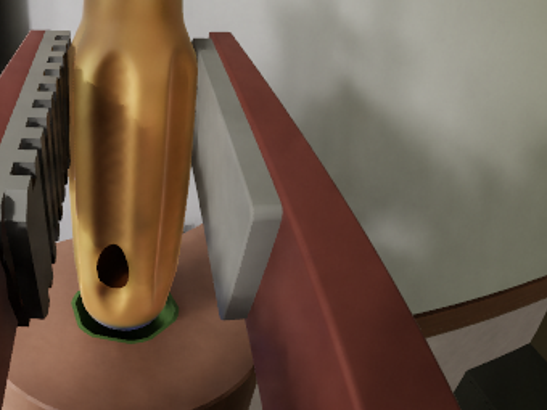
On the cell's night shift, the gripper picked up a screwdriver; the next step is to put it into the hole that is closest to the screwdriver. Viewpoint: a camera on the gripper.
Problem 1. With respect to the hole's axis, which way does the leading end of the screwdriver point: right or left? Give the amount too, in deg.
1 degree left
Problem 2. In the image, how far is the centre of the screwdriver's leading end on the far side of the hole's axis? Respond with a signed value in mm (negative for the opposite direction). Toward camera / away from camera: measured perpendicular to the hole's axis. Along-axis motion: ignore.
-6
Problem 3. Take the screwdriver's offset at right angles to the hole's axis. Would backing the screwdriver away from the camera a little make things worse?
No
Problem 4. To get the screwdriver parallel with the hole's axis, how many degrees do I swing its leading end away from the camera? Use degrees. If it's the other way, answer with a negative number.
-3
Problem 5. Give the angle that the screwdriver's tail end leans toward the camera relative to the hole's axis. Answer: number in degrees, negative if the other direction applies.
+3
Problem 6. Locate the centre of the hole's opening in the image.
(124, 306)
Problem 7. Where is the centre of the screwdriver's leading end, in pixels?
(123, 311)
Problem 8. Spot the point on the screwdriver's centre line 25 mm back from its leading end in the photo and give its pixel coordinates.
(127, 213)
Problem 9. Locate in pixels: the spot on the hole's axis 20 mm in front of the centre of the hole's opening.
(125, 232)
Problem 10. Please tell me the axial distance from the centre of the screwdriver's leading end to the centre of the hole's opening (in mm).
4
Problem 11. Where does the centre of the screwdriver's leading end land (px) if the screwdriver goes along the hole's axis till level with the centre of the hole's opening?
(123, 323)
